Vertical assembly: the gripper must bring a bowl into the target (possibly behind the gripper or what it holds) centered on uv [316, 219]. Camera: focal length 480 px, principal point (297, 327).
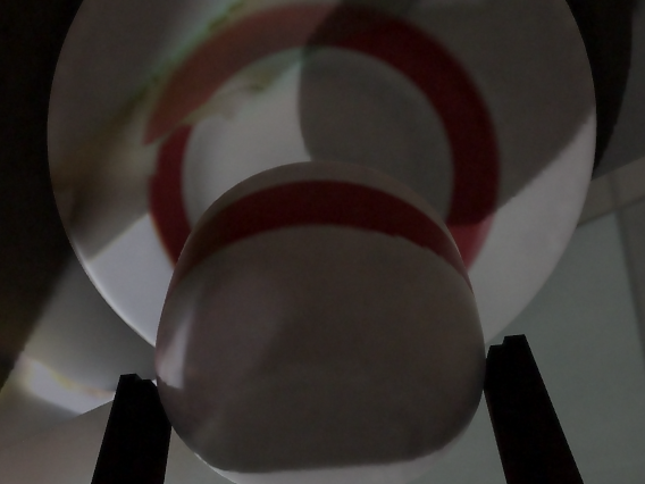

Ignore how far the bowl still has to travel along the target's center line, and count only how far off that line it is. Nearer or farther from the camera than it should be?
farther

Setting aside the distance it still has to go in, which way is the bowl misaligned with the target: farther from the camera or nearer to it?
Farther
